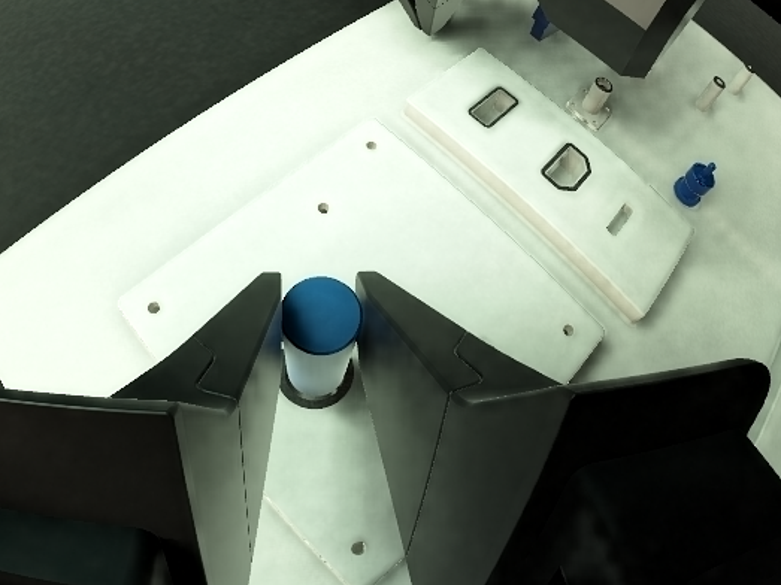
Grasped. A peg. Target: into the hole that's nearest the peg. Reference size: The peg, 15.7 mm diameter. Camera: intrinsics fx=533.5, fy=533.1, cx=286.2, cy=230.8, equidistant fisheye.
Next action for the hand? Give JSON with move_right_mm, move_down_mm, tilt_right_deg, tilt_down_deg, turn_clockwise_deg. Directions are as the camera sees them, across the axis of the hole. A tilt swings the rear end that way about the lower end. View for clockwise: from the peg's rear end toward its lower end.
{"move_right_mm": -0.3, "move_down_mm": -0.2, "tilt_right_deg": 1, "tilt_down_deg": -1, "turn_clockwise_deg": 0}
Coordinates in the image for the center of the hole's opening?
[314, 370]
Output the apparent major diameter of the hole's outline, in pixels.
61
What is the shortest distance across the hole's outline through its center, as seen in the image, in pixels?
59
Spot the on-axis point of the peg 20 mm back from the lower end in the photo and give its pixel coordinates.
[317, 351]
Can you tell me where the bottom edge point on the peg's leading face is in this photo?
[316, 396]
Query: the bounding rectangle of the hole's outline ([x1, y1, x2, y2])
[284, 341, 344, 400]
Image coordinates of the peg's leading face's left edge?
[287, 368]
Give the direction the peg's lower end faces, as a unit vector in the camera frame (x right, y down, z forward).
[0.03, 0.45, 0.89]
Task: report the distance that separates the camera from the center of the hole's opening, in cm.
15.1 cm
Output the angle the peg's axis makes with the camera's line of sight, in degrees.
12
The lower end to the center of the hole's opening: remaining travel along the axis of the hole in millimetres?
Hard to tell when looking along the axis: about 0 to 10 mm. A look from the side would settle it.
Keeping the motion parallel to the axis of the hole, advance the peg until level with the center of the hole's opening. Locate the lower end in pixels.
[315, 371]
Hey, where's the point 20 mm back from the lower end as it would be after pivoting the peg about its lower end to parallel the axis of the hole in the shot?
[318, 349]
